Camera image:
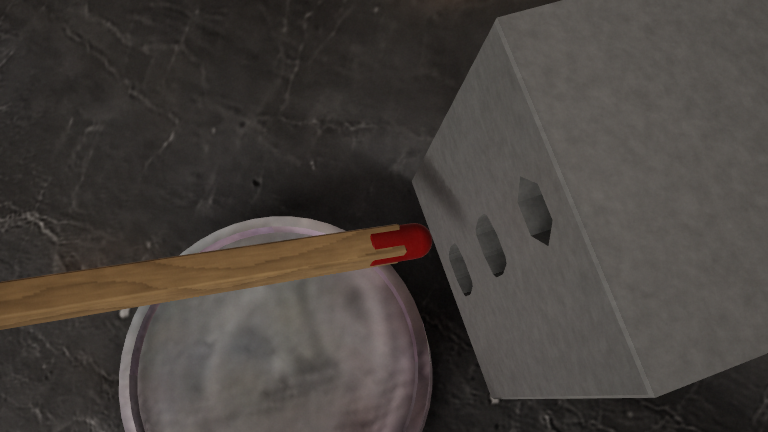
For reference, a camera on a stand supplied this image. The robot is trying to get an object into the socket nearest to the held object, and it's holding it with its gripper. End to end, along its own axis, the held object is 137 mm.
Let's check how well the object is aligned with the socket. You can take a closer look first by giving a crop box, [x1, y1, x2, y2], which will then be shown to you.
[290, 60, 590, 360]
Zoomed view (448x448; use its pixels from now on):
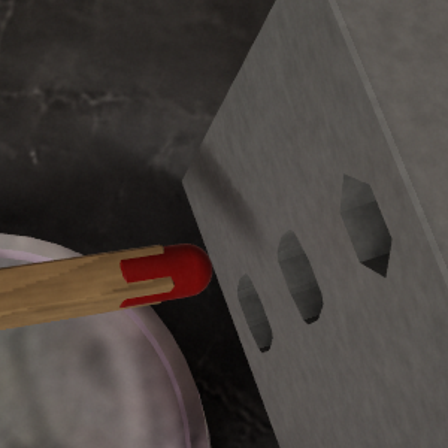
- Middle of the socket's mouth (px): (299, 277)
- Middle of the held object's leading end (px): (209, 266)
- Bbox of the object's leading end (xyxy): [200, 245, 219, 287]
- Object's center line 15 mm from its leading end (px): (106, 282)
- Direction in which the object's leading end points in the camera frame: [0.92, -0.13, 0.37]
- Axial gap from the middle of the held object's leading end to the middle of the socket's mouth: 10.6 mm
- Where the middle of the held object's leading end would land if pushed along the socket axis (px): (280, 243)
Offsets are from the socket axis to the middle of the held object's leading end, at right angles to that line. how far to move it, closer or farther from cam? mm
closer, 2.7 mm
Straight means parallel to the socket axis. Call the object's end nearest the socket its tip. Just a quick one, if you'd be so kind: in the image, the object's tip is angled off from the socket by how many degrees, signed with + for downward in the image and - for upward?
+8°
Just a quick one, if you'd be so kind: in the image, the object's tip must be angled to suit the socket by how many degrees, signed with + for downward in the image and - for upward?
-8°
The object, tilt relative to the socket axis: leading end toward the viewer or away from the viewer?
Away
